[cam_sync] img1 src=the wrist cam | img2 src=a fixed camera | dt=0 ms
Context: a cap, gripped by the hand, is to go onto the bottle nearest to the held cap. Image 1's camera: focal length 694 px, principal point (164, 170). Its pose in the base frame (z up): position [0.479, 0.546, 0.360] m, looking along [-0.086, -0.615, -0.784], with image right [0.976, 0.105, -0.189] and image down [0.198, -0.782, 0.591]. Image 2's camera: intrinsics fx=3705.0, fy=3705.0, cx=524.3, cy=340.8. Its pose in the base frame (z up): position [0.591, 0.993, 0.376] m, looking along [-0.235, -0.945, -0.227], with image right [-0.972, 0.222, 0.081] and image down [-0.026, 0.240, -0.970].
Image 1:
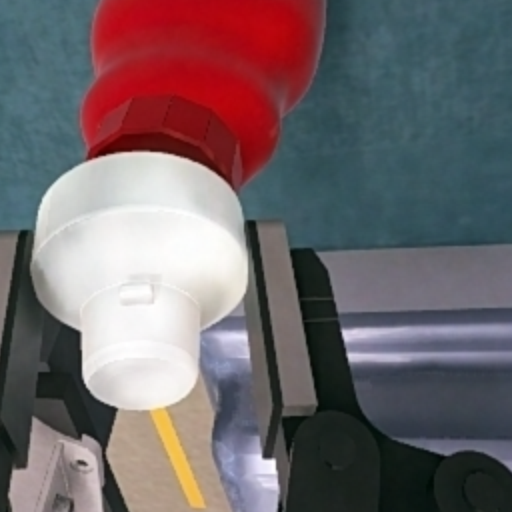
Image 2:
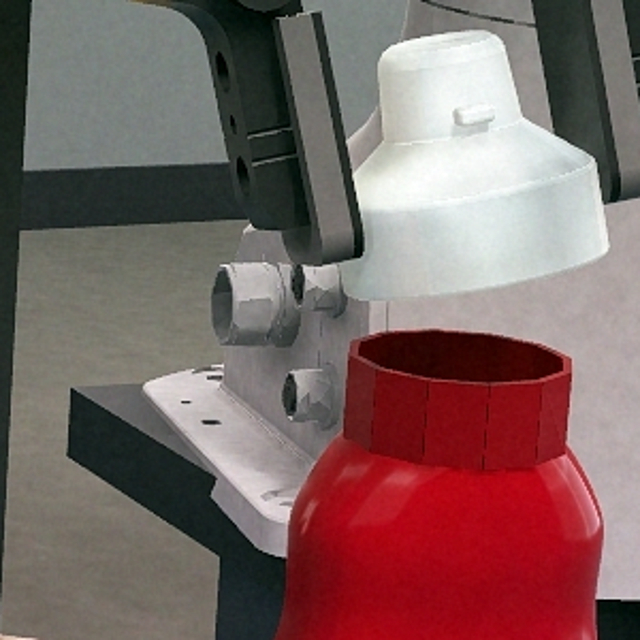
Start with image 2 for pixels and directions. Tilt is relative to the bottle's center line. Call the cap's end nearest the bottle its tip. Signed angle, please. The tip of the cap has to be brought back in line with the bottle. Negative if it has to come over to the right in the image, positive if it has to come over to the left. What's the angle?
14°
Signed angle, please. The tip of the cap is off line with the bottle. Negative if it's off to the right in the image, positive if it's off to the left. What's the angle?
-14°
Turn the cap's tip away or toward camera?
away
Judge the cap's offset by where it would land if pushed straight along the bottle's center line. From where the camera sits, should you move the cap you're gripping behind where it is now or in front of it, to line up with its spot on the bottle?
Behind
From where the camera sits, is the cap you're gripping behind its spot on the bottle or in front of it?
In front
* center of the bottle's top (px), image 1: (157, 193)
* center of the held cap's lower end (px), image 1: (140, 224)
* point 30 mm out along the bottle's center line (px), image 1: (125, 291)
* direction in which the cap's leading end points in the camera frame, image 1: [-0.02, -0.70, 0.72]
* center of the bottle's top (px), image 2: (460, 356)
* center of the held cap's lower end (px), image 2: (476, 271)
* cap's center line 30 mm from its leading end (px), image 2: (444, 79)
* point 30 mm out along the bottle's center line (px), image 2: (475, 166)
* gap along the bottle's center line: 14.2 mm
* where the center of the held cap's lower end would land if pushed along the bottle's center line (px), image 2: (469, 361)
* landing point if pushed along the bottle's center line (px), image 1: (154, 182)
